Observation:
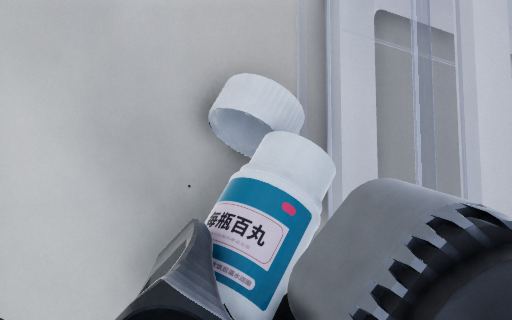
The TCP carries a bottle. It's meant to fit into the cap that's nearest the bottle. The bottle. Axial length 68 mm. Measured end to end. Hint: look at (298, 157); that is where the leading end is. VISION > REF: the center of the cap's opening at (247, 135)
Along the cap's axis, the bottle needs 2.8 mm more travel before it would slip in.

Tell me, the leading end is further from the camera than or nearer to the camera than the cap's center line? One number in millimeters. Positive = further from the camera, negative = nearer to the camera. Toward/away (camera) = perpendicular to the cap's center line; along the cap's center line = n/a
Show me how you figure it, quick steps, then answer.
Leading end at (298, 157), cap at (247, 135)
Gap along the axis ≈ 2.8 mm
Pushed straight in, it lands at (301, 151)
Its miss has a component of 11.1 px nearer to the camera
Scale that way ≈ 1.17 px/mm
Offset = 11.1 / 1.17 = 9.5 mm
Answer: -9.5
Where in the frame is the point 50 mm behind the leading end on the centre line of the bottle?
(237, 269)
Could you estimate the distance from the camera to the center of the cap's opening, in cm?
23.3 cm
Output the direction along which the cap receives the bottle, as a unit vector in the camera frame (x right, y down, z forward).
[0.42, -0.80, 0.42]
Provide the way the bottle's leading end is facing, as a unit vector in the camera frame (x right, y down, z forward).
[0.45, -0.78, 0.44]
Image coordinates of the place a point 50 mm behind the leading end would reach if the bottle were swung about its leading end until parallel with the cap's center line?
(241, 273)
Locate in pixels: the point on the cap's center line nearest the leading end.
(244, 141)
